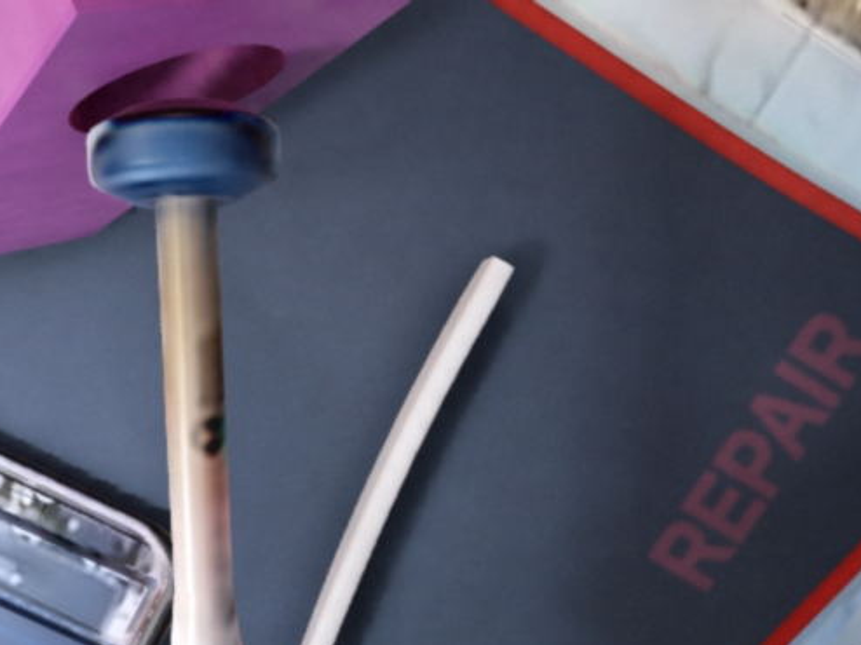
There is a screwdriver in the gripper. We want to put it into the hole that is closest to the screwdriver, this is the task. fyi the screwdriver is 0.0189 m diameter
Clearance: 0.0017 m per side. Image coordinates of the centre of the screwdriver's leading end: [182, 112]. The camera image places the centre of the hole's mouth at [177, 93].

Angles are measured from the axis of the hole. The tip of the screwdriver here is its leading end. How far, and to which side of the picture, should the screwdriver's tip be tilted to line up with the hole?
14° to the left

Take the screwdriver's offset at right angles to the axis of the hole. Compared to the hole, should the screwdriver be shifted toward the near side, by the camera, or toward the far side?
Toward the far side, 1.6 mm.

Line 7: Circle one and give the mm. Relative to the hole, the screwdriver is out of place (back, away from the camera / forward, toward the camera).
Forward, toward the camera, 1.6 mm
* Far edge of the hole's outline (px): [184, 120]
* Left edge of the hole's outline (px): [69, 125]
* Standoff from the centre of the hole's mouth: 2.3 mm
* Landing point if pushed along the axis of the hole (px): [176, 89]
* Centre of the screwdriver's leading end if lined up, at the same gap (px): [183, 116]
